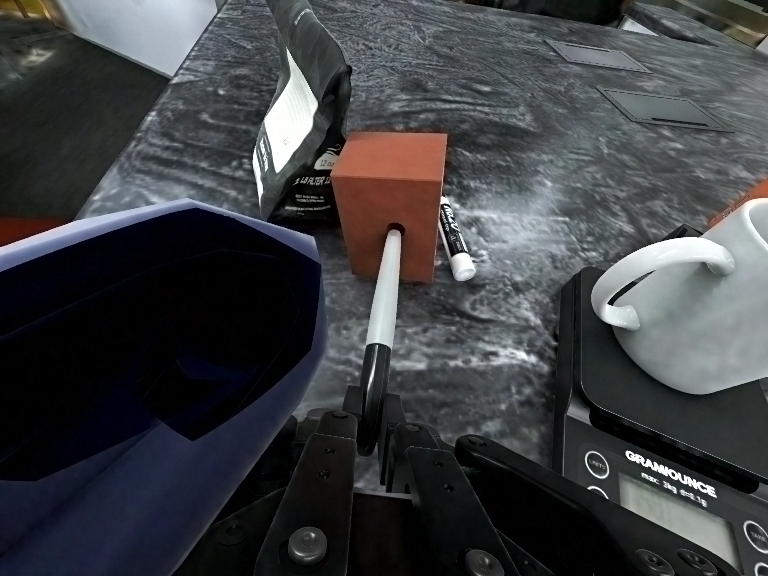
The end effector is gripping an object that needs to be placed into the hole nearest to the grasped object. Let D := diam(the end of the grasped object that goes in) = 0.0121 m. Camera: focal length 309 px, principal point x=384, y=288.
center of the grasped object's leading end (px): x=394, y=232
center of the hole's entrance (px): x=395, y=230
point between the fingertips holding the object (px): x=370, y=413
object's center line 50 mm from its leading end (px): x=386, y=290
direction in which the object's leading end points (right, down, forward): [0.12, -0.79, 0.60]
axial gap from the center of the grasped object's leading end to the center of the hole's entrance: 0.2 mm
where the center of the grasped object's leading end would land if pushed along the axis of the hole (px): x=394, y=232
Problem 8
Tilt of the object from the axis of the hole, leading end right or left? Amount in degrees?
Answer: left, 4 degrees
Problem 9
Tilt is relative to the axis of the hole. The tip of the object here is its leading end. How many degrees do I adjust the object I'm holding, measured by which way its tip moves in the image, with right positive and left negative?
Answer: 4°
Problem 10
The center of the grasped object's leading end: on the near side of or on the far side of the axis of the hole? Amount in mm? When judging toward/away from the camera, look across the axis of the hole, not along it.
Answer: far side, 1.8 mm
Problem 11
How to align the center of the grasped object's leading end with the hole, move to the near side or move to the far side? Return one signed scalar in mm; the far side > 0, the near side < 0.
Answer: -1.8
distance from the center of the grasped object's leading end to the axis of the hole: 1.8 mm
